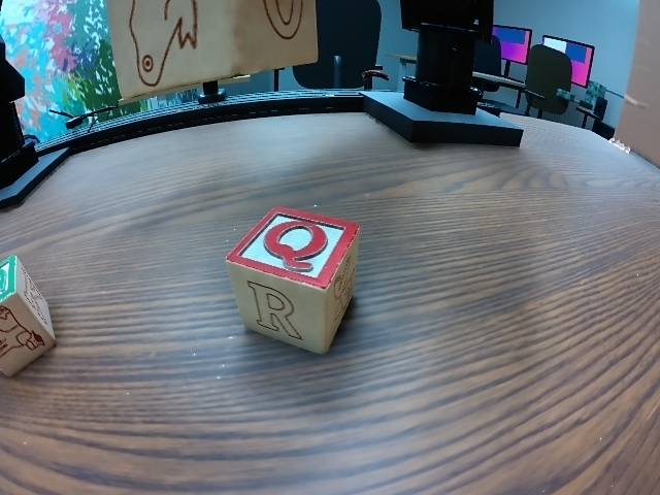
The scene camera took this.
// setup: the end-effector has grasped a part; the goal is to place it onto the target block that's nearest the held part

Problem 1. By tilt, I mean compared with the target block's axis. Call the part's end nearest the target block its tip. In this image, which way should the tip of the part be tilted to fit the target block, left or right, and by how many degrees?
Left, 3 degrees
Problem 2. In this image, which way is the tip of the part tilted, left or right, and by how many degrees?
Right, 3 degrees
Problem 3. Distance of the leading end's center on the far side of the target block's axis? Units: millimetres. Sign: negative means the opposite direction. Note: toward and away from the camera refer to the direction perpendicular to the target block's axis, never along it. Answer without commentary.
-4.7
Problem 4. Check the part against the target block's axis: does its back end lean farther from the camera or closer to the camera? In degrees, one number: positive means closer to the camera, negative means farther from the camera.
-2
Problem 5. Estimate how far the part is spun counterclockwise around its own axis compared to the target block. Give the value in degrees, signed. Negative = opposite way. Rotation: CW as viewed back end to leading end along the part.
1
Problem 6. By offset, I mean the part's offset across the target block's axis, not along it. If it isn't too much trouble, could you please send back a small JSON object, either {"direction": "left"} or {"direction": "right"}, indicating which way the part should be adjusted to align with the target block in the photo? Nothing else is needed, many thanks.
{"direction": "right"}
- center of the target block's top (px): (295, 240)
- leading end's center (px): (222, 74)
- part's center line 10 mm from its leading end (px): (216, 27)
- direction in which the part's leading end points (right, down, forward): [0.04, 0.80, 0.60]
